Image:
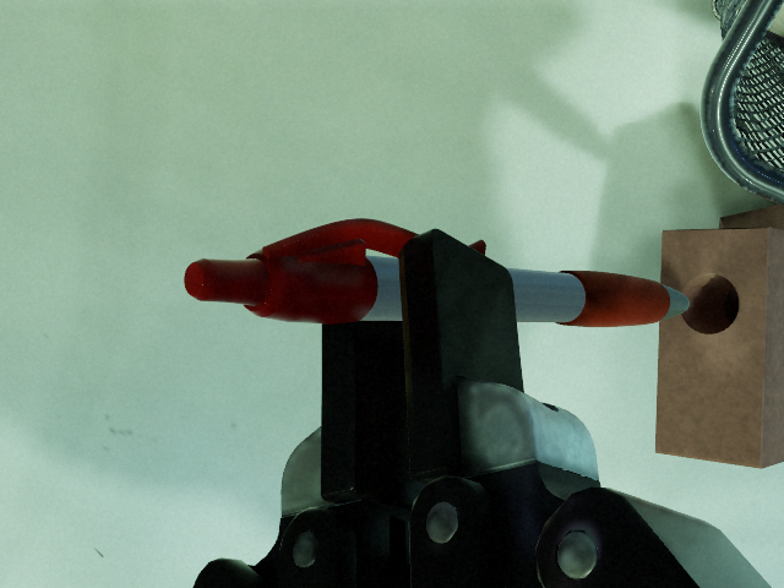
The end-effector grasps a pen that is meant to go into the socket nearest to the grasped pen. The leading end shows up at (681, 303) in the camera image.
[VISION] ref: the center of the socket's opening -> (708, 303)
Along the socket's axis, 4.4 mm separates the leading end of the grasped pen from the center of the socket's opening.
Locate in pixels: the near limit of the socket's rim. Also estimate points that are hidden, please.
(739, 305)
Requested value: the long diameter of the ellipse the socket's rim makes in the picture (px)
61
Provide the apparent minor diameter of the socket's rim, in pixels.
59
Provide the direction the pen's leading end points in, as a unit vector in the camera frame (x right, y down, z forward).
[0.67, 0.03, 0.74]
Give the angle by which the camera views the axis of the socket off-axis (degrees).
22
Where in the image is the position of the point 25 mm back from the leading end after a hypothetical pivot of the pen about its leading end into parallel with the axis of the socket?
(634, 301)
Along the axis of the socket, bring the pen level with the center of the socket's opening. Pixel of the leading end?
(689, 304)
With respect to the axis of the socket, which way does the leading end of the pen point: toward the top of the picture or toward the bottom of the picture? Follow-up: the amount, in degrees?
0°
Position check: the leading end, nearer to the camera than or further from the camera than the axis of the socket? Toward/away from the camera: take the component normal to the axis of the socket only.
Further
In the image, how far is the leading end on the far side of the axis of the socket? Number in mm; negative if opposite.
+4.9
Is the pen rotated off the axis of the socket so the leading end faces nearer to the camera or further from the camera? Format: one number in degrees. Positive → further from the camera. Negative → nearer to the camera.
0
